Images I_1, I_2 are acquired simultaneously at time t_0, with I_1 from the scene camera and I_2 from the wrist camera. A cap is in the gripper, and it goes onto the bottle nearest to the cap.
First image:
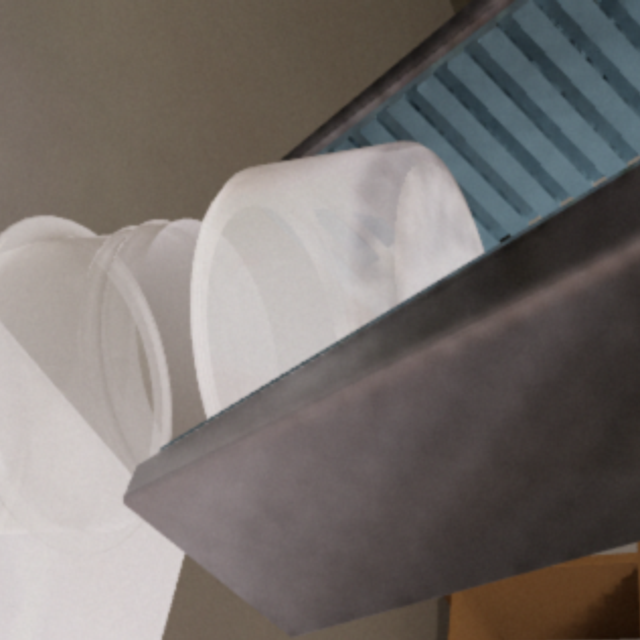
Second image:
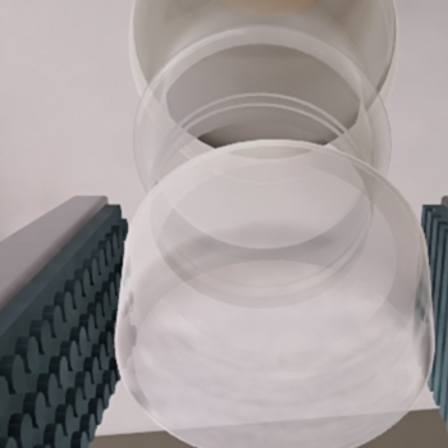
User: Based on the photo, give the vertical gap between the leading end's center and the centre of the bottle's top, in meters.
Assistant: 0.0096 m
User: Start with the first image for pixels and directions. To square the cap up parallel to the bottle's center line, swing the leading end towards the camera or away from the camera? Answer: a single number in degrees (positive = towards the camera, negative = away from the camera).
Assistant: 0
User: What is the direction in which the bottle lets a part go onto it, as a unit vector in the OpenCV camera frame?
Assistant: [-0.83, 0.18, 0.52]
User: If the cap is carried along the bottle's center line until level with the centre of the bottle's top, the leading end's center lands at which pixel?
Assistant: (208, 366)
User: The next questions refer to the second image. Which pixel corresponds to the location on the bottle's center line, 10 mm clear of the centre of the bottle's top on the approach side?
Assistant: (260, 253)
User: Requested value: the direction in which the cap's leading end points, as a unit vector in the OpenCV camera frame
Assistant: [0.00, -0.72, 0.69]
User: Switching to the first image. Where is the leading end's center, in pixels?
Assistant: (281, 353)
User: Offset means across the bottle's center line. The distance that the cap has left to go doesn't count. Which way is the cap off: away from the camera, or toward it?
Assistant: away
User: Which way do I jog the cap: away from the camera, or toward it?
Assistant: toward
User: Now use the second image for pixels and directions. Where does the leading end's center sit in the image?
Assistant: (276, 268)
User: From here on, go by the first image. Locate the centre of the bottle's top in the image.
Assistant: (192, 360)
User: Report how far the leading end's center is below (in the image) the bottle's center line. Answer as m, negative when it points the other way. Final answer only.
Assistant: 0.0010
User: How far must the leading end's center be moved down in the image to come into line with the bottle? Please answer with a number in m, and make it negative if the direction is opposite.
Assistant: -0.0010
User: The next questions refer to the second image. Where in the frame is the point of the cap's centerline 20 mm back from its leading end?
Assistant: (274, 370)
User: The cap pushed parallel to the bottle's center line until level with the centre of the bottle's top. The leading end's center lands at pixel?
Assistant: (276, 229)
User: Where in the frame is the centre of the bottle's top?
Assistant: (261, 212)
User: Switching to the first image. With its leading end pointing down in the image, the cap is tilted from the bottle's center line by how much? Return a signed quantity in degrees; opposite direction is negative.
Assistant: -1
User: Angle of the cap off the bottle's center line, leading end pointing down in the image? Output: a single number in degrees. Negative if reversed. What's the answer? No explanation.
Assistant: -1
